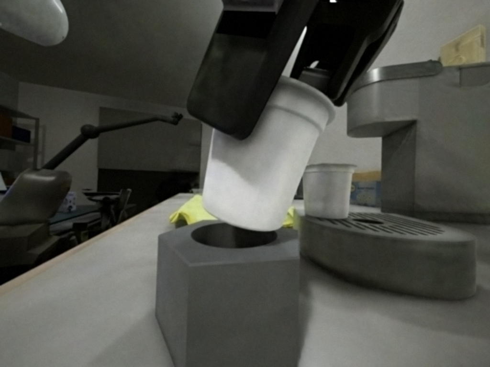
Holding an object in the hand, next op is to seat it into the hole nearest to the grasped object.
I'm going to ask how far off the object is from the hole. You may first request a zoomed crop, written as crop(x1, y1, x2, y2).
crop(130, 80, 350, 300)
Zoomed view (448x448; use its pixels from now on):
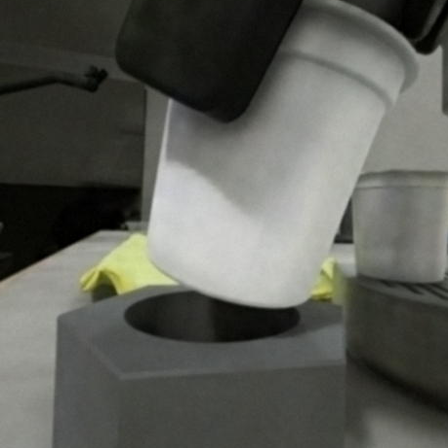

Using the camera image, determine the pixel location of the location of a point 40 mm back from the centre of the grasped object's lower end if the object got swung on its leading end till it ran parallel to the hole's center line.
[233, 87]

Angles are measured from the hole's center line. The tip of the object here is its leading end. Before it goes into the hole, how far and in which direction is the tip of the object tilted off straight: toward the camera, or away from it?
9° away from the camera

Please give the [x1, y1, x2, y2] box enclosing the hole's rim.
[123, 290, 300, 343]

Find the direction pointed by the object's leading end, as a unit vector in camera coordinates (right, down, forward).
[-0.26, 0.96, 0.13]

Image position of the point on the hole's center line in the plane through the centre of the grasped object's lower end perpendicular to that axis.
[215, 265]

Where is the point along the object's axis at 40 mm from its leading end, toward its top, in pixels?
[279, 84]

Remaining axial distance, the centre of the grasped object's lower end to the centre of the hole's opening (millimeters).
10.3 mm

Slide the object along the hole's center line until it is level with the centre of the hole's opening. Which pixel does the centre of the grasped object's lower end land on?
[227, 316]

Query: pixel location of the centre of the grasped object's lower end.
[228, 269]

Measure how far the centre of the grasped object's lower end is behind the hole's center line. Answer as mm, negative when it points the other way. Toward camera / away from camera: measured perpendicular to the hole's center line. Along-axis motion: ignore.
-5.0

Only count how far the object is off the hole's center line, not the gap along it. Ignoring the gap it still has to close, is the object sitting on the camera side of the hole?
Yes

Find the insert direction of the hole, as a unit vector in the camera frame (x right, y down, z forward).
[-0.03, 1.00, -0.02]

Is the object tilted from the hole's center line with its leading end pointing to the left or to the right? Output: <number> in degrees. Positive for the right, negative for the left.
-13

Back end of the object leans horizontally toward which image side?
Right

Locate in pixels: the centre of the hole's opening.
[213, 309]
